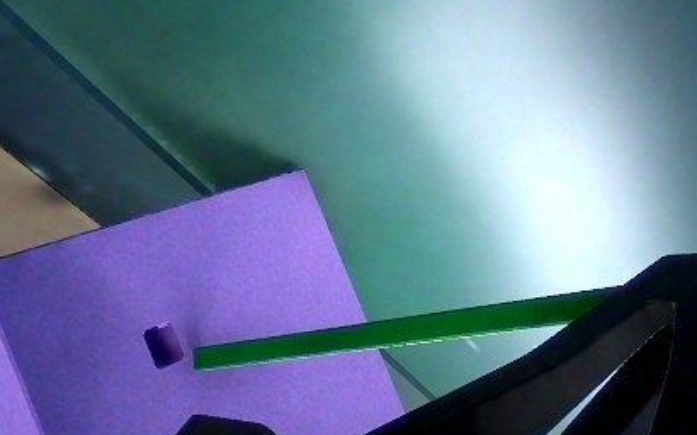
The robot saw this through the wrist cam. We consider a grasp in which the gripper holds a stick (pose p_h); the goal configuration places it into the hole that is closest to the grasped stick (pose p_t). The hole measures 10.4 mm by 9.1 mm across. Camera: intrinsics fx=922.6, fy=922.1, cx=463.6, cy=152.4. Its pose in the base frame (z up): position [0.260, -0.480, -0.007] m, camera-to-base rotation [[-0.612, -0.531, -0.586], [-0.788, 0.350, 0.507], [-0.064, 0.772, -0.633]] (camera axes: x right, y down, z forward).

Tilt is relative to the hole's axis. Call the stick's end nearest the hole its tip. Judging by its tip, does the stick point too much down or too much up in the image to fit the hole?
up
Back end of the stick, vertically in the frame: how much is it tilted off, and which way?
8°, down
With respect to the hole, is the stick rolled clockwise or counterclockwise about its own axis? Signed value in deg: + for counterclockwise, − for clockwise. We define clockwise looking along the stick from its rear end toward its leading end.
-19
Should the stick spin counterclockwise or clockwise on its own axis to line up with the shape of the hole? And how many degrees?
19 deg counterclockwise
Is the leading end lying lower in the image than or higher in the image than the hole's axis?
Lower
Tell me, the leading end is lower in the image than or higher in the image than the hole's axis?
Lower
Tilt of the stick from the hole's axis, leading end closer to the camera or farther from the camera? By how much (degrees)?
2 deg farther
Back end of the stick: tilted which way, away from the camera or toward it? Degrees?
Toward the camera, 2°
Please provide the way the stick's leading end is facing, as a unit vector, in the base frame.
[0.06, 0.99, -0.13]
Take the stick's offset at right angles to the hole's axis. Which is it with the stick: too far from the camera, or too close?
Too far from the camera, 6.6 mm.
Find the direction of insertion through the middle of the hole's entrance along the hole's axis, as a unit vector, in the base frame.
[0.00, 1.00, 0.00]
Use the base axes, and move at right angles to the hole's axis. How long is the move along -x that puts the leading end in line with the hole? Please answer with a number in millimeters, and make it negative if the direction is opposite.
-9.2
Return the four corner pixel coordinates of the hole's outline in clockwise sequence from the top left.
(141, 332), (169, 319), (185, 358), (157, 371)
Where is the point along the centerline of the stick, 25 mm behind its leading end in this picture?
(268, 349)
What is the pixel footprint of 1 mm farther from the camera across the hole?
3.4
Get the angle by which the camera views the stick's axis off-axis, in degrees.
39
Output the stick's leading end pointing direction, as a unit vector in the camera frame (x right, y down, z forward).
[-0.81, 0.21, 0.54]
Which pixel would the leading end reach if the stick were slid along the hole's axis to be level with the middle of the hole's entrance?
(192, 361)
